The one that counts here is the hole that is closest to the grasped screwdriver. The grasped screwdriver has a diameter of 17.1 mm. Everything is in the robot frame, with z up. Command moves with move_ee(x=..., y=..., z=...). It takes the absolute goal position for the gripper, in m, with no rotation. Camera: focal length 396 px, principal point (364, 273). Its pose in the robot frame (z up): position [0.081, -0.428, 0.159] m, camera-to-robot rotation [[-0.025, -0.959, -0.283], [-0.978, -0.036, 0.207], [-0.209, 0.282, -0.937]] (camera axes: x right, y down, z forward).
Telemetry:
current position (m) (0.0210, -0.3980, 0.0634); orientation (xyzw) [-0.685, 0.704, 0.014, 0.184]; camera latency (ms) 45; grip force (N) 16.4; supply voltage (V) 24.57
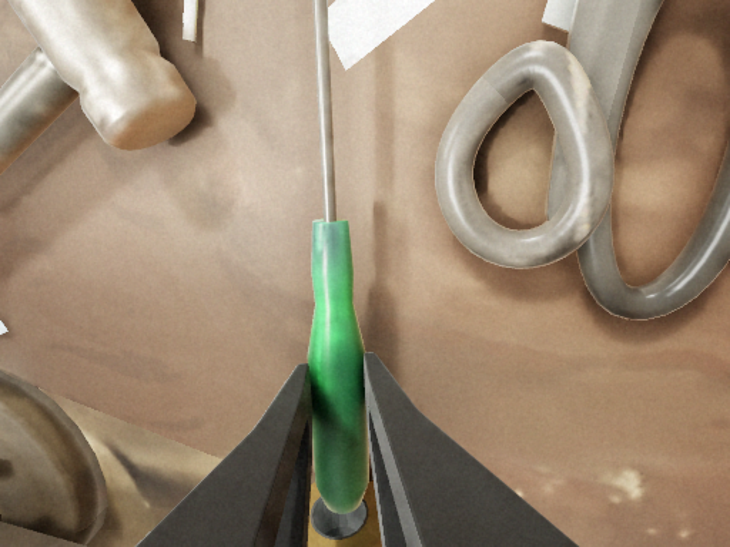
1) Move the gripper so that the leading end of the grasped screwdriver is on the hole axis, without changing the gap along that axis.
move_ee(x=0.0210, y=-0.3958, z=0.0615)
